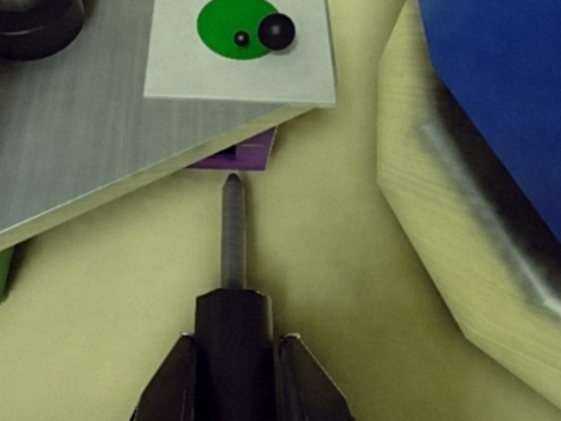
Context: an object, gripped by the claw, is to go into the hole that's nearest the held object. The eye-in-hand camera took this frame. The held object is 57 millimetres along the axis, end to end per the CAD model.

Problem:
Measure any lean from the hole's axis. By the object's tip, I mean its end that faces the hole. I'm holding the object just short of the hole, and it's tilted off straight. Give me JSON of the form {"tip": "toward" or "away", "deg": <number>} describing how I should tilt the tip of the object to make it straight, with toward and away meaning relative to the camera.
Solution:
{"tip": "toward", "deg": 10}

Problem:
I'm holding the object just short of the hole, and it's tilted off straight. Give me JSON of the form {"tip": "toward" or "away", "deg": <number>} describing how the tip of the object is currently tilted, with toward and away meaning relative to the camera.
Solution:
{"tip": "away", "deg": 10}

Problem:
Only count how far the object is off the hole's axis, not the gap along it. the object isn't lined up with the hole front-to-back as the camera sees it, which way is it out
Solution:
back, away from the camera

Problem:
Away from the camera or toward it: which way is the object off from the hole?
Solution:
away

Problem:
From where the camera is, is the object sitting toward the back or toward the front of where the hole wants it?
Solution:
back

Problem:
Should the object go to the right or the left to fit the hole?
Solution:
It should go to the left.
